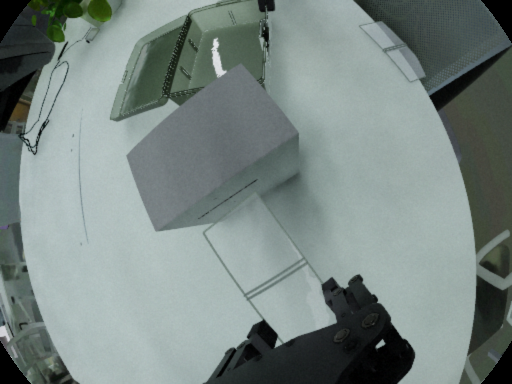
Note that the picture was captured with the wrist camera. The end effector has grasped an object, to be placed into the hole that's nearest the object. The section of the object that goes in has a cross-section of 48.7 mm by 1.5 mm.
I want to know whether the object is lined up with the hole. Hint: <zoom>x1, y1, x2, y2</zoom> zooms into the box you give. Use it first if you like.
<zoom>130, 150, 340, 360</zoom>
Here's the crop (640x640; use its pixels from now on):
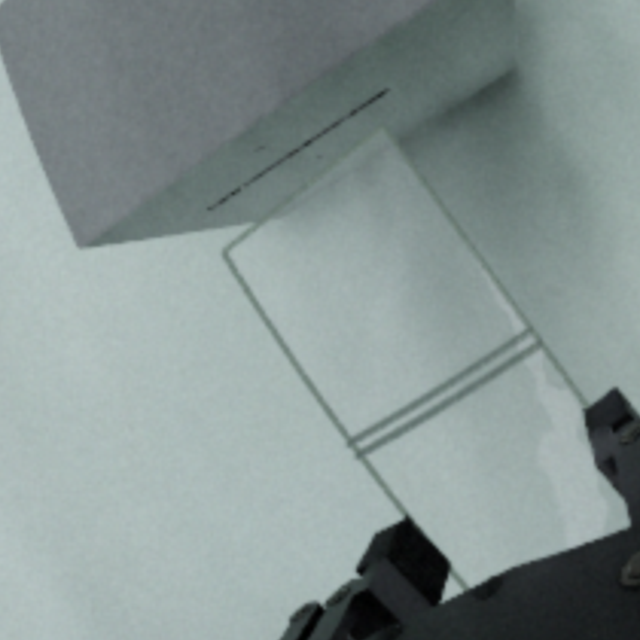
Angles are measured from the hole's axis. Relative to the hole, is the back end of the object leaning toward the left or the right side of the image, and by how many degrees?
Toward the right side, 3 degrees
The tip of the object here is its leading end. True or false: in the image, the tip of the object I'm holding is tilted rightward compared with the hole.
False
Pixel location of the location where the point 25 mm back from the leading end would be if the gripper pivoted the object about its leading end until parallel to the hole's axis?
(356, 289)
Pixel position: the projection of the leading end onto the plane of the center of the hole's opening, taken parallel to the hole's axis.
(280, 161)
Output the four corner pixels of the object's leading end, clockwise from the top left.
(219, 252), (382, 122), (384, 122), (222, 251)
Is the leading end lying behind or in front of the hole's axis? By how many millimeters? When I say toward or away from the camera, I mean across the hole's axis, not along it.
Unclear from this view: somewhere between 8.0 mm in front and 5.0 mm behind. I'd look again from closer, or from another side.
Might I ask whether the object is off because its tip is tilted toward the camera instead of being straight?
No
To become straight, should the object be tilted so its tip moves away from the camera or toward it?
It should be tilted so its tip moves toward the camera.
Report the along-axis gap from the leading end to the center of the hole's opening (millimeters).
7.7 mm
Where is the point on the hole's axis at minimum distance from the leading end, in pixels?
(311, 182)
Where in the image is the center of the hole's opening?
(294, 152)
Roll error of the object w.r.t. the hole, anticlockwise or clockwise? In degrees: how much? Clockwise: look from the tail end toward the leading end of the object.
anticlockwise, 2°
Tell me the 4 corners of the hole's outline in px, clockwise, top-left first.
(205, 210), (387, 88), (390, 90), (211, 209)
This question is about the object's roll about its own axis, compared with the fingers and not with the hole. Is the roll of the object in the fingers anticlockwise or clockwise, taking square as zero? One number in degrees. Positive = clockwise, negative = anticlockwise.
-1
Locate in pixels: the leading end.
(297, 190)
